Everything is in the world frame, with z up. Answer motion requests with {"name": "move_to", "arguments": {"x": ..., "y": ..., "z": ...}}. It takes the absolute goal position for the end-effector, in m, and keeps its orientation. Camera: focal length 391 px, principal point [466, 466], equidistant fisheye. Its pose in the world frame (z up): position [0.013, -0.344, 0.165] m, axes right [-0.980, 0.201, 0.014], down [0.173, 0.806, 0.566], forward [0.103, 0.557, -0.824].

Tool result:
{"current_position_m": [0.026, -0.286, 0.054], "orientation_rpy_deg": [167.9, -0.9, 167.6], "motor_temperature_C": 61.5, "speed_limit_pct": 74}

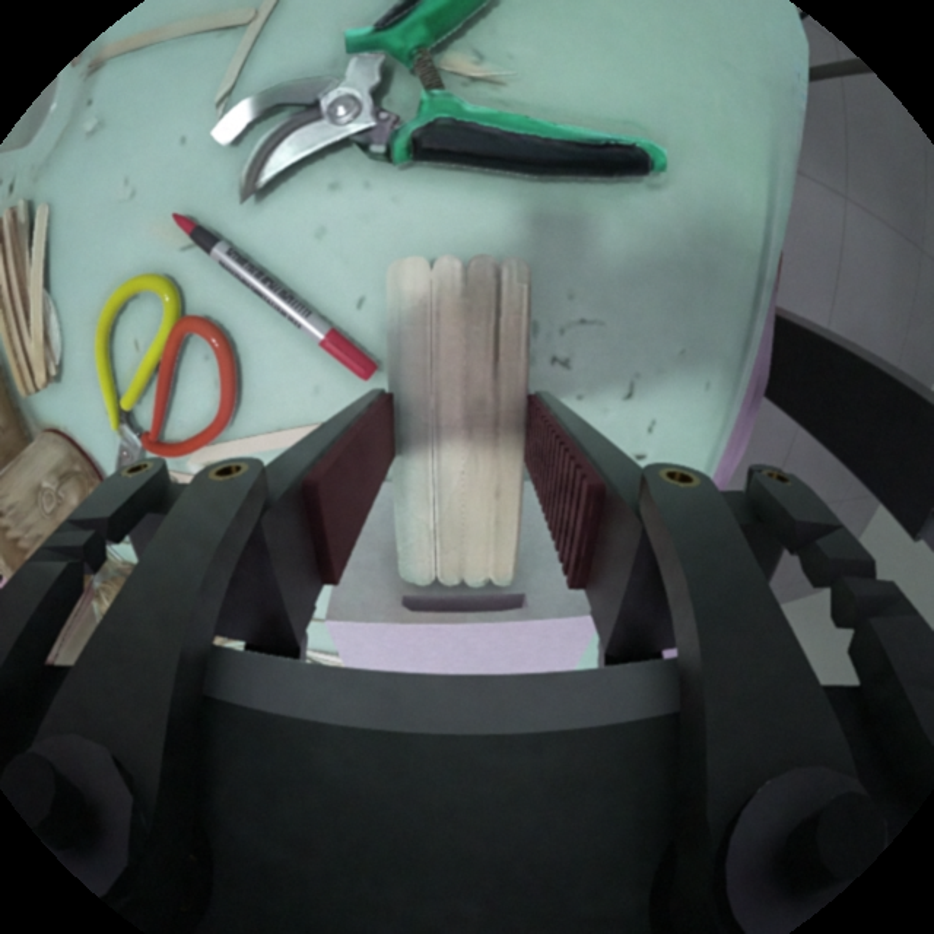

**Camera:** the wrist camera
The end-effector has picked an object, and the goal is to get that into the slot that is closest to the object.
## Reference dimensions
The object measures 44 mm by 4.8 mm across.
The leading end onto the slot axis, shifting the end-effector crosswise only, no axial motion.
{"name": "move_to", "arguments": {"x": 0.023, "y": -0.285, "z": 0.061}}
